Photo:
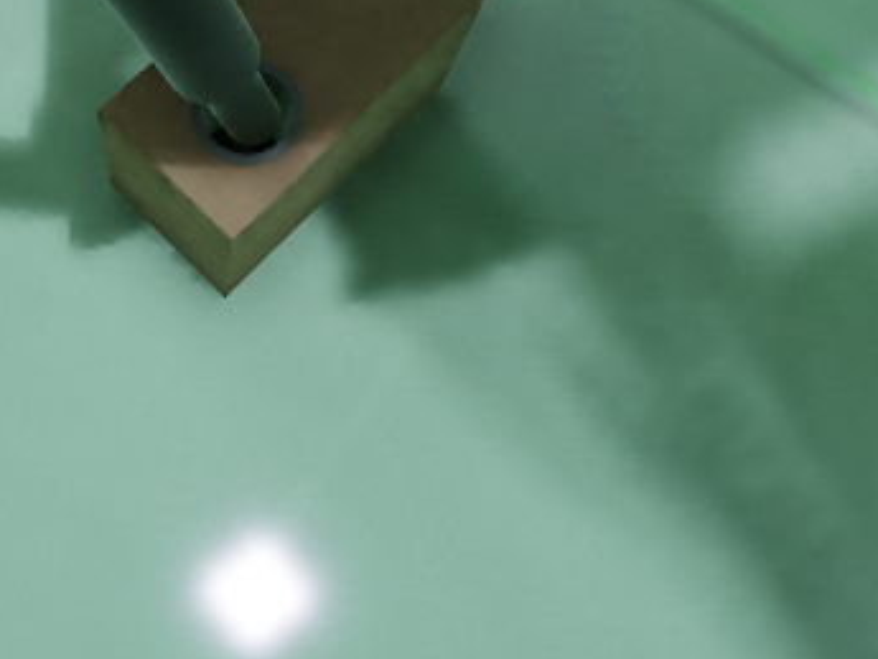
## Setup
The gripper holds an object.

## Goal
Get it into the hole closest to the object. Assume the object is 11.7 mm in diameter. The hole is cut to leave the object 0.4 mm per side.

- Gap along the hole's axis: 1.2 mm
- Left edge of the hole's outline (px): (201, 104)
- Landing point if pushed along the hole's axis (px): (253, 122)
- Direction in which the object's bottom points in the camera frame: [0.22, 0.25, 0.94]
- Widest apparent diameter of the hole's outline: 91 px
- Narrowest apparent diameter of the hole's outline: 86 px
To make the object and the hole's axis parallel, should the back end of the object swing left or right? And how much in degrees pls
Right, 15°
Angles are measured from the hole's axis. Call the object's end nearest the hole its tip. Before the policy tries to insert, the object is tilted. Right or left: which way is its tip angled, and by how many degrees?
Right, 15 degrees
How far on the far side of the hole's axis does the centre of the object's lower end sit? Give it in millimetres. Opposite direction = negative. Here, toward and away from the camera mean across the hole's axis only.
-1.6
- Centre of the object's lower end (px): (254, 119)
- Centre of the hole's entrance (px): (246, 110)
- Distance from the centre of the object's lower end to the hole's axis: 2.0 mm
